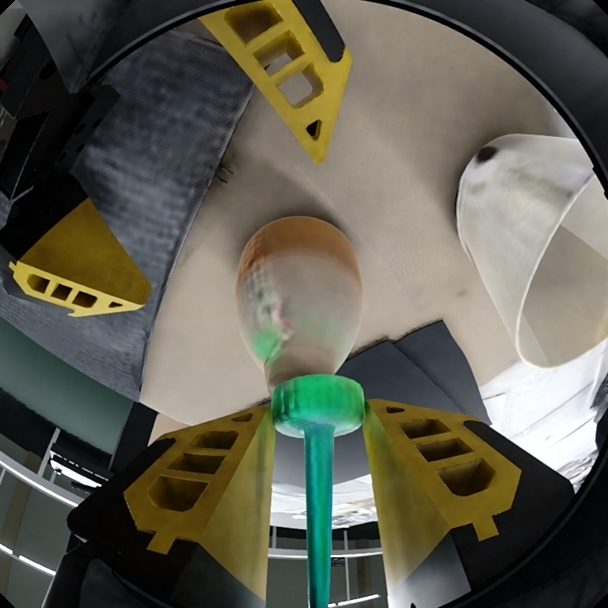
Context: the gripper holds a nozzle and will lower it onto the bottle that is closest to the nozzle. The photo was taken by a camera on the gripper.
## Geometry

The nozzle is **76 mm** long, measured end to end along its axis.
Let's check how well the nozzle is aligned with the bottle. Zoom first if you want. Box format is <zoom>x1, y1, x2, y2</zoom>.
<zoom>160, 258, 510, 608</zoom>
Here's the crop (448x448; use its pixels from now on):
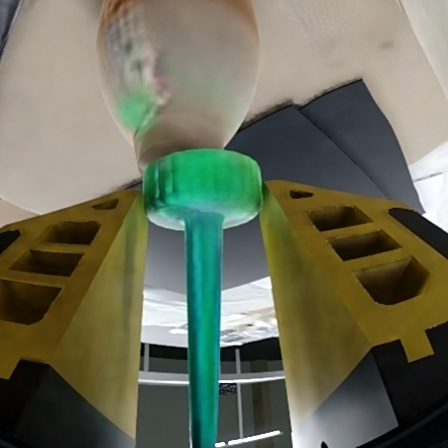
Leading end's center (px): (201, 174)
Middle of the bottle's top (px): (179, 167)
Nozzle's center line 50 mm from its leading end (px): (209, 359)
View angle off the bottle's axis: 55°
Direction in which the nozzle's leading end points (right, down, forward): [-0.02, -0.74, 0.67]
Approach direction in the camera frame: [-0.01, -0.62, 0.79]
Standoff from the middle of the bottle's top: 4.2 mm
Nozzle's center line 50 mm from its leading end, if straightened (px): (209, 359)
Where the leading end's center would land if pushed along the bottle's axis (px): (200, 162)
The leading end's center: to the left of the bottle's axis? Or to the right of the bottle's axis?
Right
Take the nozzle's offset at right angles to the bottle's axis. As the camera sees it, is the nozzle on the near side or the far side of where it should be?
the near side
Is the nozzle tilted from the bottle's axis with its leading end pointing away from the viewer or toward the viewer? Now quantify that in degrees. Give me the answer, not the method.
Toward, 10°
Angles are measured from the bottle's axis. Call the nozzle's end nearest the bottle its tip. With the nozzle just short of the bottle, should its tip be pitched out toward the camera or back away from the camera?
Back away from the camera
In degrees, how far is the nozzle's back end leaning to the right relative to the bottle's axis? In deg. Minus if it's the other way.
1
